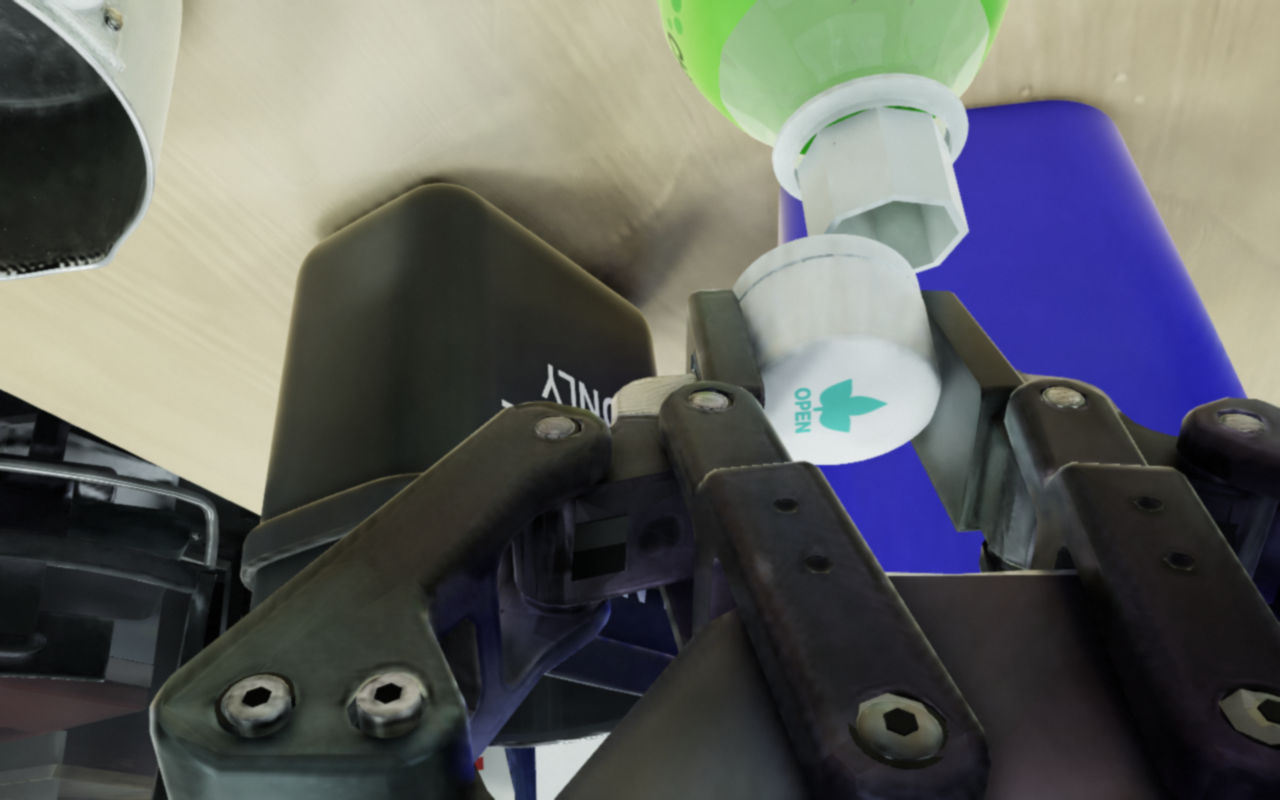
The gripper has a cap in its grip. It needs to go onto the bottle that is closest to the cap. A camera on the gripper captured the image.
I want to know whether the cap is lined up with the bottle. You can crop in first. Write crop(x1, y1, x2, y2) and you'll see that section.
crop(470, 80, 1000, 610)
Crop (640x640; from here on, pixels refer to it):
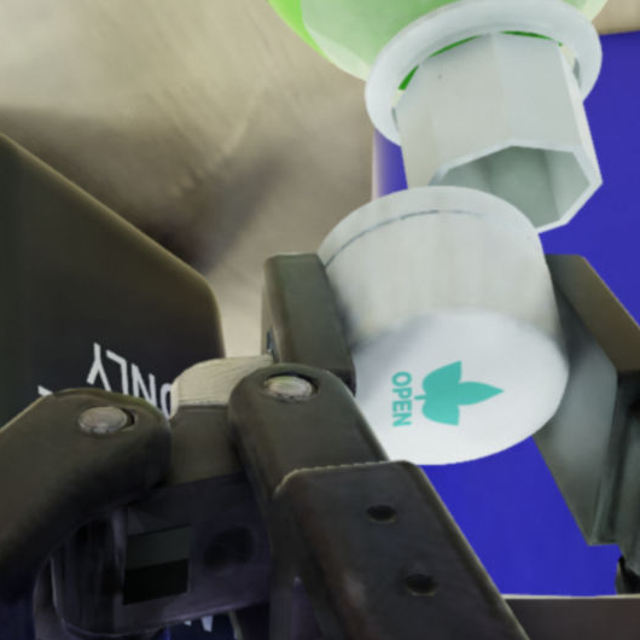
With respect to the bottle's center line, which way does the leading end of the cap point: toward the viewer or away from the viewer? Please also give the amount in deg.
Away, 12.9°
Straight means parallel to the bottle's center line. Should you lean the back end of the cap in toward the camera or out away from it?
away
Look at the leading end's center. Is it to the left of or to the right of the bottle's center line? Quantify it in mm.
Left, 12 mm
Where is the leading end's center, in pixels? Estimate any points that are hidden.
(425, 271)
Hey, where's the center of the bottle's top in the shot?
(505, 195)
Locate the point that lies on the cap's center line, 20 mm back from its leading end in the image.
(444, 391)
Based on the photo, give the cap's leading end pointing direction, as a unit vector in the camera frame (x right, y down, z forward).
[0.00, -0.78, 0.63]
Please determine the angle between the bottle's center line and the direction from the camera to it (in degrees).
56.9°
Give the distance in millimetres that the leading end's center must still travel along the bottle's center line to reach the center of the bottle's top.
9 mm
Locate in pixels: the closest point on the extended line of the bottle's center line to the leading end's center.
(518, 255)
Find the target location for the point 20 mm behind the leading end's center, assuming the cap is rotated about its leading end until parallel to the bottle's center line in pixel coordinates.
(448, 409)
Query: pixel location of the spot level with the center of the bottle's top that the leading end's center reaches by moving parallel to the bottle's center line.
(415, 212)
